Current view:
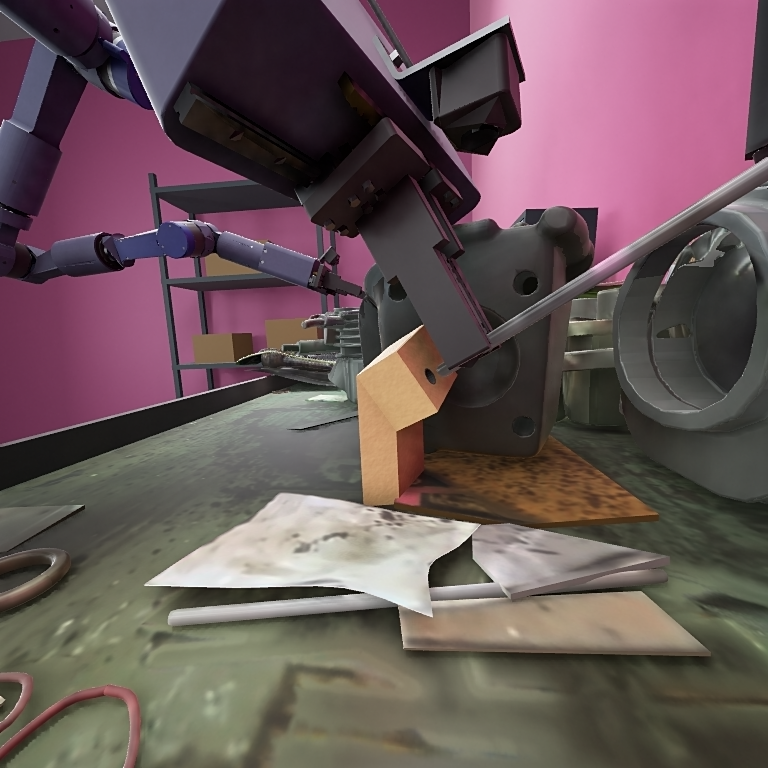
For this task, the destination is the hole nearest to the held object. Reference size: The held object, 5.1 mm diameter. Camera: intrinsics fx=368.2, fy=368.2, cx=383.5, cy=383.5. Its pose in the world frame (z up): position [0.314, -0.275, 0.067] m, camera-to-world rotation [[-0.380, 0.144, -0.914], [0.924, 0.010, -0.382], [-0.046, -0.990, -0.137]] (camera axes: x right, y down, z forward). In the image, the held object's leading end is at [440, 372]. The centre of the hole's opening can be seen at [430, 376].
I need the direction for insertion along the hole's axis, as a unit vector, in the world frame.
[-0.16, -0.87, -0.46]
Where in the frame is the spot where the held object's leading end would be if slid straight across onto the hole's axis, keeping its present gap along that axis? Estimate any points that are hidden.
[439, 371]
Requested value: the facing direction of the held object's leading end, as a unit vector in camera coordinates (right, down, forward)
[-0.70, 0.47, 0.53]
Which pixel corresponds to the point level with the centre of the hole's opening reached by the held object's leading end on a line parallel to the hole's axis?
[430, 377]
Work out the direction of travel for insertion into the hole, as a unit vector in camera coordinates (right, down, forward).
[-0.73, 0.42, 0.54]
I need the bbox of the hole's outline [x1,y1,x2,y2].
[425, 369, 435, 383]
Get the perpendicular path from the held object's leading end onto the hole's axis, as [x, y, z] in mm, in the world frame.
[-0.3, -0.2, 0.4]
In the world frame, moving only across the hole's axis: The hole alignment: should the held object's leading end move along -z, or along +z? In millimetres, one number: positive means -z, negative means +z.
0
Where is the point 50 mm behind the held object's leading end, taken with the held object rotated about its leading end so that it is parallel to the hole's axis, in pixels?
[574, 299]
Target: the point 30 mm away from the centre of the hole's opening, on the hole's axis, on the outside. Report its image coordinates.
[500, 337]
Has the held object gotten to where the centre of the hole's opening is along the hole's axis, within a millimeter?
no
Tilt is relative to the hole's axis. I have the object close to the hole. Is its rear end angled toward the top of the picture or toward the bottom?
Top
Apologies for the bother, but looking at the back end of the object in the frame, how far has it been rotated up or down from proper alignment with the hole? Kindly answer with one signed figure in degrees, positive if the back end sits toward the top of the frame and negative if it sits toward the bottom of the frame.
+3°
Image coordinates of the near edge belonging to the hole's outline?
[427, 377]
